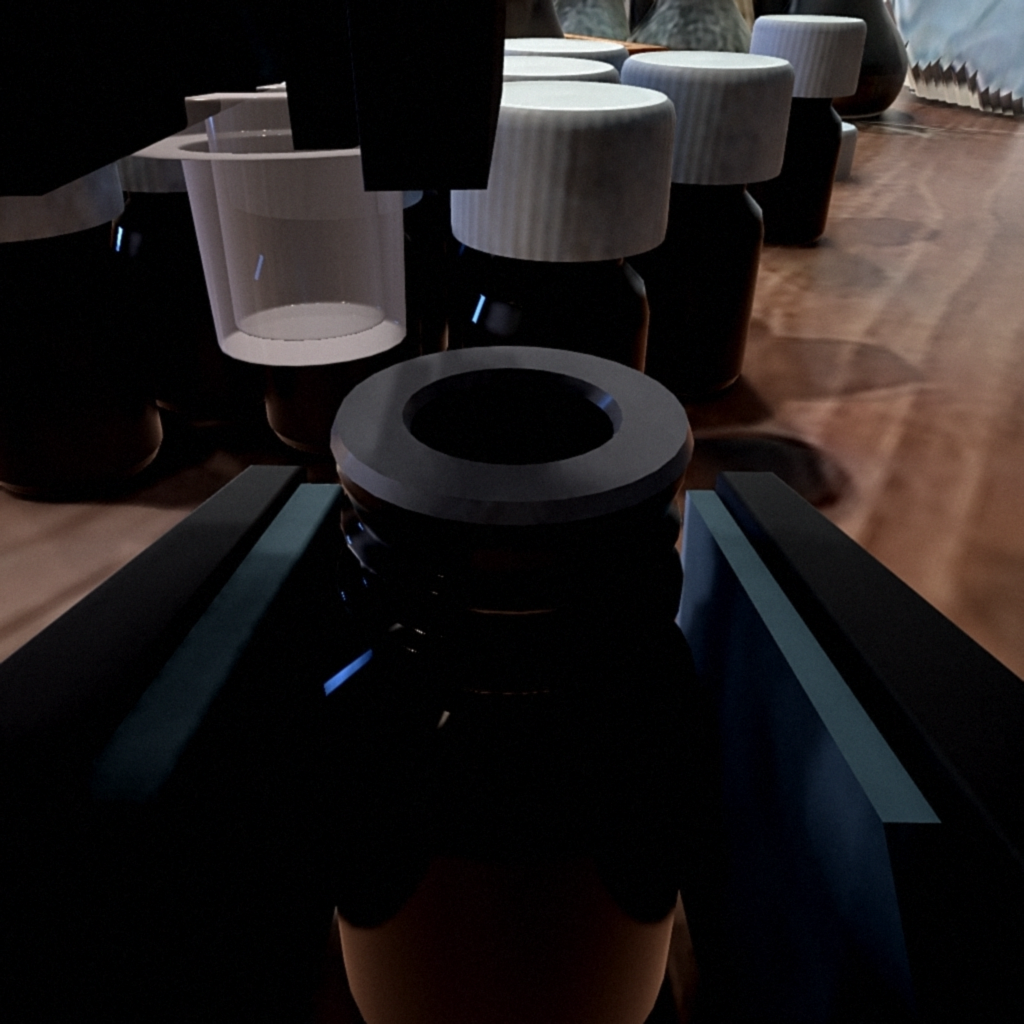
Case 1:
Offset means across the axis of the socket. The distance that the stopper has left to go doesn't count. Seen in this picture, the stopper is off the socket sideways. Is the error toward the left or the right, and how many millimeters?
Toward the left, 10.4 mm
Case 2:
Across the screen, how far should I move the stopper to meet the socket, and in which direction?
10.4 mm to the right
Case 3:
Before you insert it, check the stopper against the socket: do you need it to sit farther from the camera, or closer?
Closer
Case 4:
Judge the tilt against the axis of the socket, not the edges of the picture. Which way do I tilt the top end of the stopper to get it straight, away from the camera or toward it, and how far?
Toward the camera, 5 degrees
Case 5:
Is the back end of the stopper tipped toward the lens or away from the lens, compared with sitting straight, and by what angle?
Away from the lens, 5°
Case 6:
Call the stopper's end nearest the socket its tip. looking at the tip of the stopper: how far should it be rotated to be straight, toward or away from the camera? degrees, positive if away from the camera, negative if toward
+5°
